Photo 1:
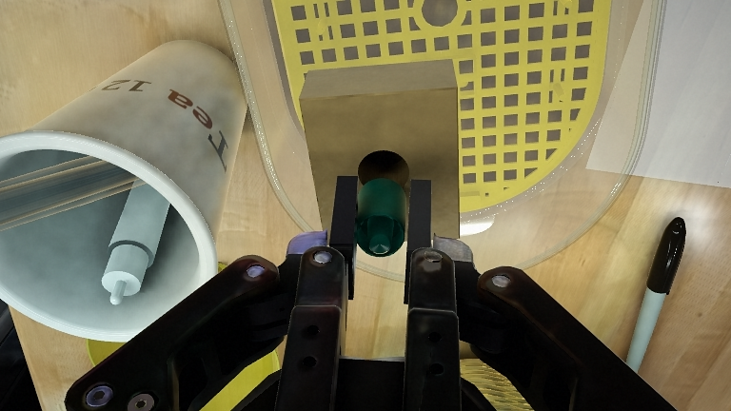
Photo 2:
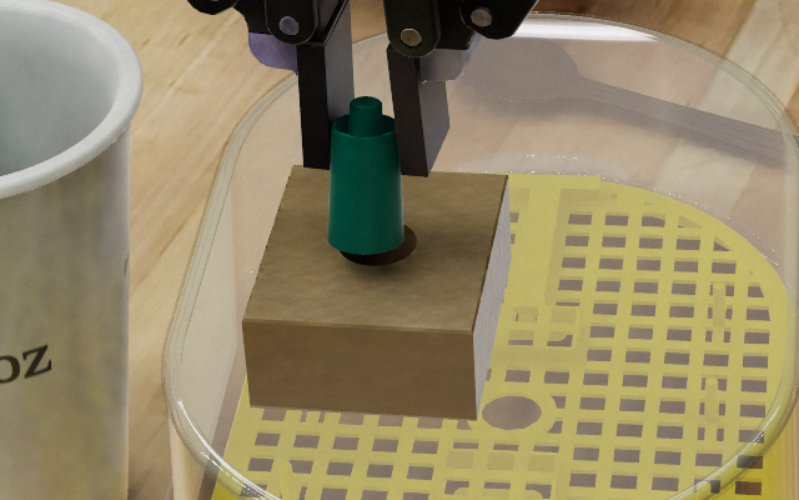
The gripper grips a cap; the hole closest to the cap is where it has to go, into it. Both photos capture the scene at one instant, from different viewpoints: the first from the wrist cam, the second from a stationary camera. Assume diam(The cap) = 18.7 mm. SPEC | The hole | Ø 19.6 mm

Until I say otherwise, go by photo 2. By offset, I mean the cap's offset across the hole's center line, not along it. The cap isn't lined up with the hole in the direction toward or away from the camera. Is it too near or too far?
Too near

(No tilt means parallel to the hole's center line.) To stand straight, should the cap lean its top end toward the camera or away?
toward

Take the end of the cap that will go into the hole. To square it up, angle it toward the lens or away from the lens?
Away from the lens

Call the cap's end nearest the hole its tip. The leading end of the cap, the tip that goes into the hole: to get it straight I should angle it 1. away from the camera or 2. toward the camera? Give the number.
1

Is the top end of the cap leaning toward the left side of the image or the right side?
Right side

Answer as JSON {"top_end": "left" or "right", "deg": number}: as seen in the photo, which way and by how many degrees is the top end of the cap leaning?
{"top_end": "right", "deg": 4}

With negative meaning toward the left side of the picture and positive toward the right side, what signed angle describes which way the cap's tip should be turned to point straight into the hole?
+4°

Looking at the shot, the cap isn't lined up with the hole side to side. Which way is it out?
Left

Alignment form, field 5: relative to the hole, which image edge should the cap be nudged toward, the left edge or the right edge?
Right edge

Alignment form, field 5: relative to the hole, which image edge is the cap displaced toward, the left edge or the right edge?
Left edge
